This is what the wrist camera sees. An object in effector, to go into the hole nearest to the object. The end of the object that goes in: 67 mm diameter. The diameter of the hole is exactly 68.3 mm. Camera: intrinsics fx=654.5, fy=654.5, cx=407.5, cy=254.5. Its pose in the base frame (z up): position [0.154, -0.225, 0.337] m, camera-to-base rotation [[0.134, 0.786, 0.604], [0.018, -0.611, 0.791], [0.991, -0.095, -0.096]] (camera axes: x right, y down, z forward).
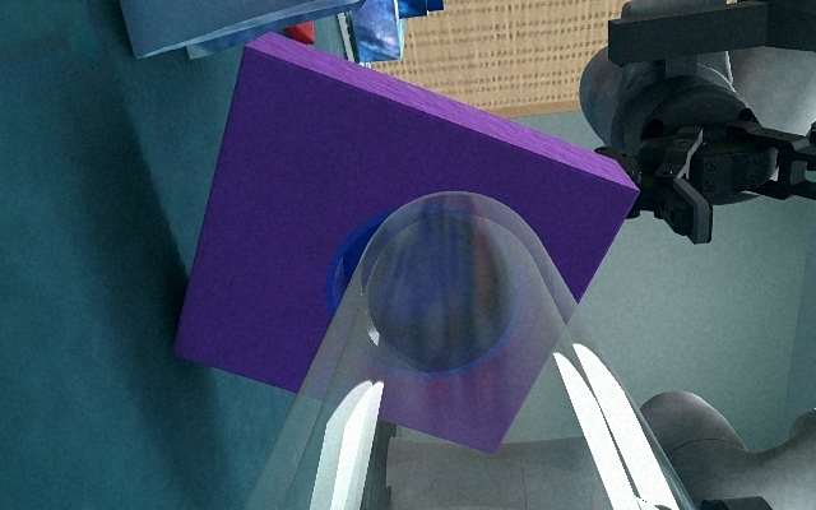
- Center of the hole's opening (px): (424, 297)
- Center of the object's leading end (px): (453, 283)
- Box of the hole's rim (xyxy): [333, 213, 516, 372]
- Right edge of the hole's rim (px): (516, 298)
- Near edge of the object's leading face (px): (455, 190)
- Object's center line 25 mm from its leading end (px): (454, 307)
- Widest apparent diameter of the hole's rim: 183 px
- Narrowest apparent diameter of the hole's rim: 159 px
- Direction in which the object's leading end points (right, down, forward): [0.05, -0.26, 0.96]
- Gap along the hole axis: 8.6 mm
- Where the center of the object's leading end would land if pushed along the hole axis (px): (453, 271)
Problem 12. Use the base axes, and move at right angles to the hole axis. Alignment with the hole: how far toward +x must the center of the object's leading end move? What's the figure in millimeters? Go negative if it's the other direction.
9.5
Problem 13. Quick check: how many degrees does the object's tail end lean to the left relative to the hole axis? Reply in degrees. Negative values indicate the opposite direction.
0
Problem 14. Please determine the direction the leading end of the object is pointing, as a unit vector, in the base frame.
[0.38, 0.92, -0.01]
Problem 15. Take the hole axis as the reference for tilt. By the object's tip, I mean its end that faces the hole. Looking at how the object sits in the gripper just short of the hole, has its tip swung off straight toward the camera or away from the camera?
Its tip has swung 11° away from the camera.
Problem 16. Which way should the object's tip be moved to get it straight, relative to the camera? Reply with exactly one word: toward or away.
toward
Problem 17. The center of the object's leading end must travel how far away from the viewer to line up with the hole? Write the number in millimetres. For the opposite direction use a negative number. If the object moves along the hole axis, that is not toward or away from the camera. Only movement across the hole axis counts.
10.9
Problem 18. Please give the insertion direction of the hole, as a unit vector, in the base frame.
[0.21, 0.98, 0.00]
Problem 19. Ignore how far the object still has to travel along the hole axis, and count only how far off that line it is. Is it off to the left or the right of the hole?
right
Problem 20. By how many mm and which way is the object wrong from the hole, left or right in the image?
10.7 mm right
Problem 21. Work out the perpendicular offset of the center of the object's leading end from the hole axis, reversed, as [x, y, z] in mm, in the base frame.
[9.5, -2.0, -11.9]
